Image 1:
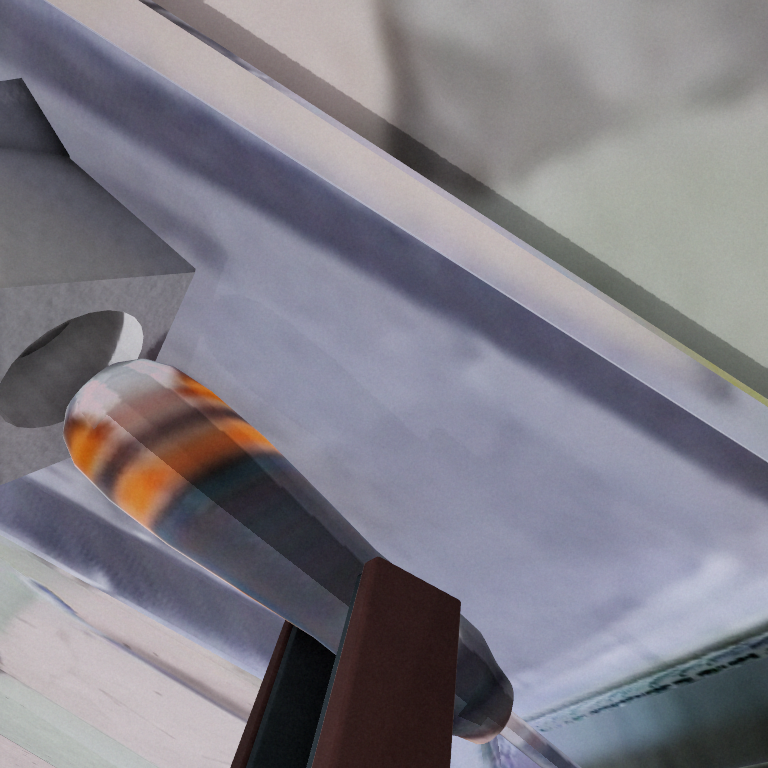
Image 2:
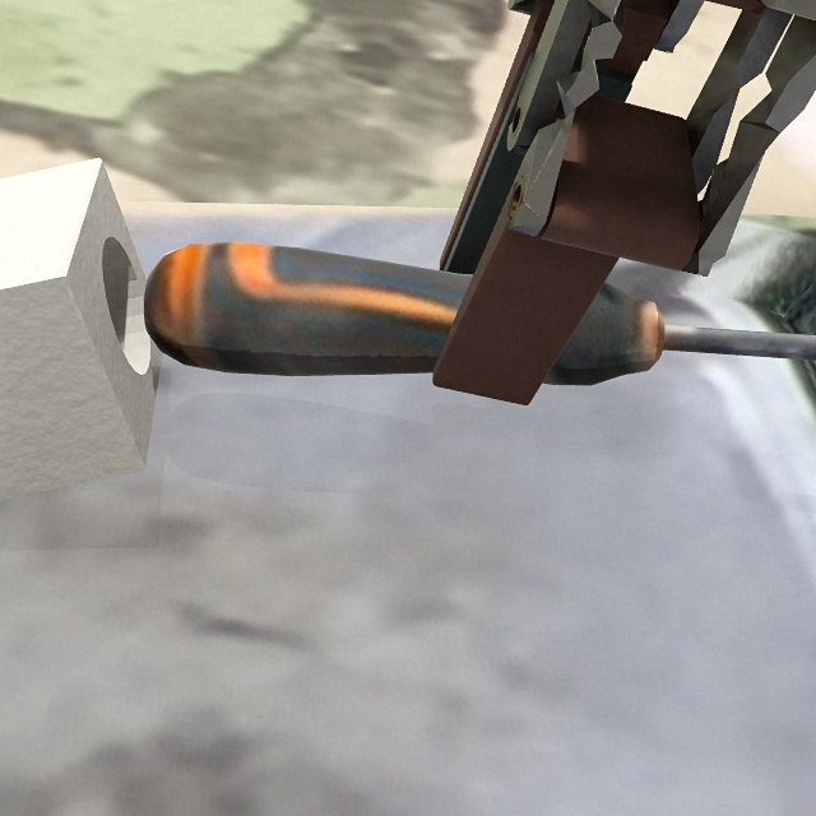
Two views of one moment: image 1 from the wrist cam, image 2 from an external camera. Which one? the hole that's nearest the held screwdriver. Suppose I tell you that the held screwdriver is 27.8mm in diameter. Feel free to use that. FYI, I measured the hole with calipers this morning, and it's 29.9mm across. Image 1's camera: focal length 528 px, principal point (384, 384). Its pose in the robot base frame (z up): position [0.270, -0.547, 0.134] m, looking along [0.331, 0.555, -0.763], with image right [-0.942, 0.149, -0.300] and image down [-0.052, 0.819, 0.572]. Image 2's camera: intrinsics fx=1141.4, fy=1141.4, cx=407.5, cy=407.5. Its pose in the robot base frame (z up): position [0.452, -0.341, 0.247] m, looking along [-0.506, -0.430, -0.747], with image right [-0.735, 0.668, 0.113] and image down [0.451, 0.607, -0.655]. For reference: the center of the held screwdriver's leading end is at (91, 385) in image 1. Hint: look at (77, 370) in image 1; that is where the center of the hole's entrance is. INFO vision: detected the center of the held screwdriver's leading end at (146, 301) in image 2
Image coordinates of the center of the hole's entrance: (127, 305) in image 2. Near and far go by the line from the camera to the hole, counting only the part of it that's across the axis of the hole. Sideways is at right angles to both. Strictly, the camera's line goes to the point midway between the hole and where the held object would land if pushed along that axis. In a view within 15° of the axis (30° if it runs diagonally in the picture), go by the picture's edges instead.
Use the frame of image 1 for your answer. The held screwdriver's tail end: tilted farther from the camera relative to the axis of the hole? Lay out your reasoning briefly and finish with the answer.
If it were straight, the held screwdriver would be seen about 60° from end-on
It's seen about 74° from end-on
Its tail end leans 74 - 60 = 14° farther from the camera, so its leading end points closer to the camera
So: yes

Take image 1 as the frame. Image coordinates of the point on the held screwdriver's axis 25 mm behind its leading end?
(190, 466)

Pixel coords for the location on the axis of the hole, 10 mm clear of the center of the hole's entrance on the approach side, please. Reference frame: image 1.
(110, 403)

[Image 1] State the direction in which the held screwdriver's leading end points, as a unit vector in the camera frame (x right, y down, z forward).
[-0.75, -0.66, -0.11]

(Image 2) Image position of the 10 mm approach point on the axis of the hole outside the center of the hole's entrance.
(172, 296)

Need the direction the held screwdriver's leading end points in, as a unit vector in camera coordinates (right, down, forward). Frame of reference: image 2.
[-1.00, -0.07, 0.00]

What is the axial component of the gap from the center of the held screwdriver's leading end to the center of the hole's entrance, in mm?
4.3

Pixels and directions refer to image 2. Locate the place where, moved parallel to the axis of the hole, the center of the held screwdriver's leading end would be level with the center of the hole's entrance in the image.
(127, 305)

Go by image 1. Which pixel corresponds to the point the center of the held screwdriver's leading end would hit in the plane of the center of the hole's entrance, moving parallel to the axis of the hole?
(77, 371)
